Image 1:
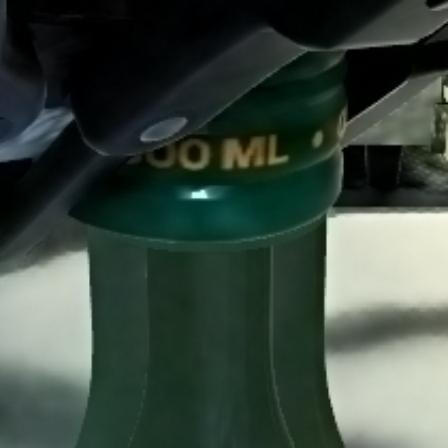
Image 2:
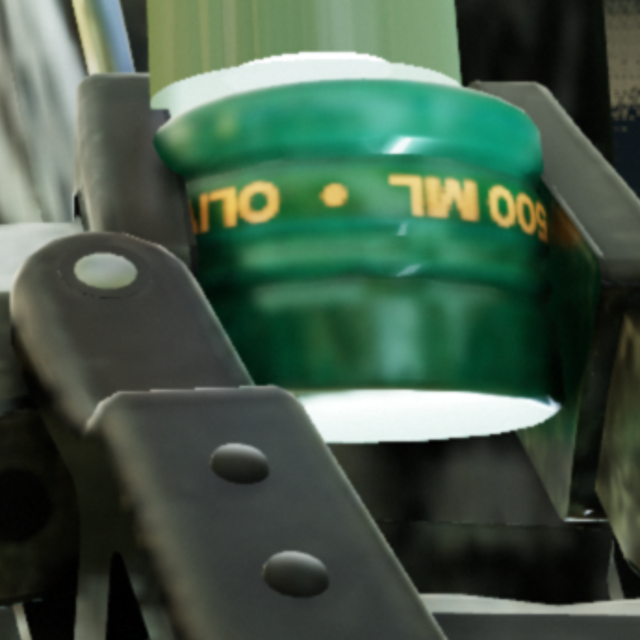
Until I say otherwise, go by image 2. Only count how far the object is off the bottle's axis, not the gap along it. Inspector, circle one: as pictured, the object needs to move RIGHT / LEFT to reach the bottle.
Left

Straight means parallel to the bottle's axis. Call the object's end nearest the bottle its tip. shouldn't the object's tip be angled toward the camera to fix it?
yes

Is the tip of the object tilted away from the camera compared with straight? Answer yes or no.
yes
